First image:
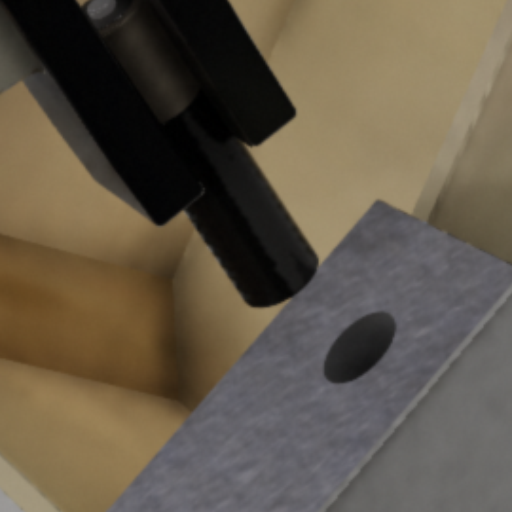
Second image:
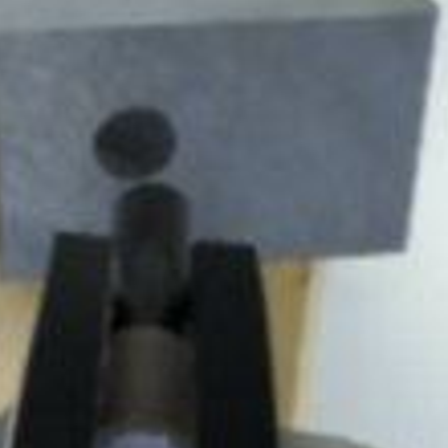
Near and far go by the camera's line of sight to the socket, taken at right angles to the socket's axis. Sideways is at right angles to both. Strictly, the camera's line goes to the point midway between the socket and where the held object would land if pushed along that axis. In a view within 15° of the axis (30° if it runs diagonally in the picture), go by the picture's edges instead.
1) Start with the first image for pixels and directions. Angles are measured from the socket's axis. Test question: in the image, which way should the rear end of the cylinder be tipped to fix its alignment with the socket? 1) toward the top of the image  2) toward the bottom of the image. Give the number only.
2
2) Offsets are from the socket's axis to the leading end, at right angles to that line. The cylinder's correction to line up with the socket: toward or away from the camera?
Toward
